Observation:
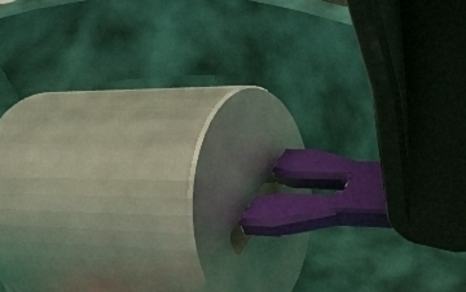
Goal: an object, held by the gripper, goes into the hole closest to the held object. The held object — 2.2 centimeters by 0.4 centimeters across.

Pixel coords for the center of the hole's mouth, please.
(260, 206)
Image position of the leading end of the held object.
(263, 190)
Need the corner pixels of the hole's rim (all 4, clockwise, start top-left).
(280, 158), (288, 180), (237, 258), (228, 236)
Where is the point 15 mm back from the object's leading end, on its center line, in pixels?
(339, 192)
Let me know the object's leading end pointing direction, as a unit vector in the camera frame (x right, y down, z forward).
[-0.93, -0.07, 0.35]
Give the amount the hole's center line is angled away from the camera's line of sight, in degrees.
59.7 degrees
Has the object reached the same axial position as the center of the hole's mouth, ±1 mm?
yes
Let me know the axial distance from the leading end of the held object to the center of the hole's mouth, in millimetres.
1 mm
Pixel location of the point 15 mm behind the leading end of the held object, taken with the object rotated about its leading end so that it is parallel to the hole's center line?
(338, 192)
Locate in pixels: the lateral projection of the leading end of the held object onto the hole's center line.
(262, 206)
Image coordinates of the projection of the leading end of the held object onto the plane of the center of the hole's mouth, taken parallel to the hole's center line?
(261, 190)
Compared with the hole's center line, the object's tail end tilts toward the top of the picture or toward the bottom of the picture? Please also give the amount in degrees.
down, 0.3 degrees
